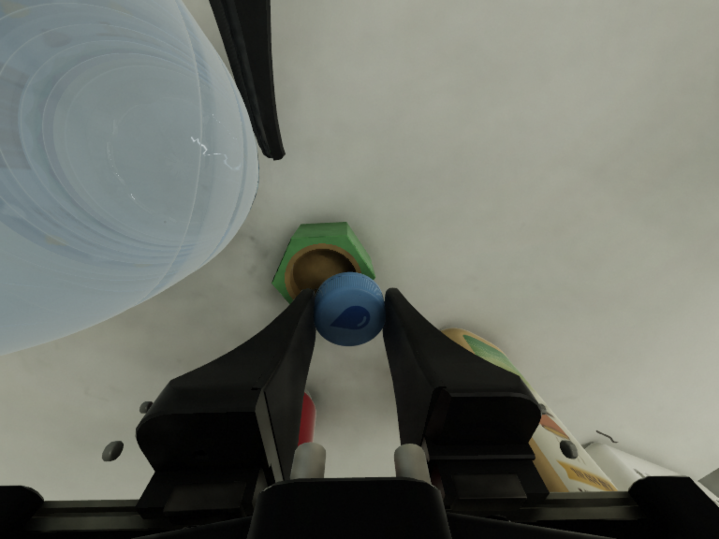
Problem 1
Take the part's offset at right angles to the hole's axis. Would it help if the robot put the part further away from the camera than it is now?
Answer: No

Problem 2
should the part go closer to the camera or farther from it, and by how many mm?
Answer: closer to the camera, 6.1 mm

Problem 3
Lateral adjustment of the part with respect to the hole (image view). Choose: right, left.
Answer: Left

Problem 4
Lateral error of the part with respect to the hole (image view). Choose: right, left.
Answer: Right

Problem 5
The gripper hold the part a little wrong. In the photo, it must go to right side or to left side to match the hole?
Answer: Left side
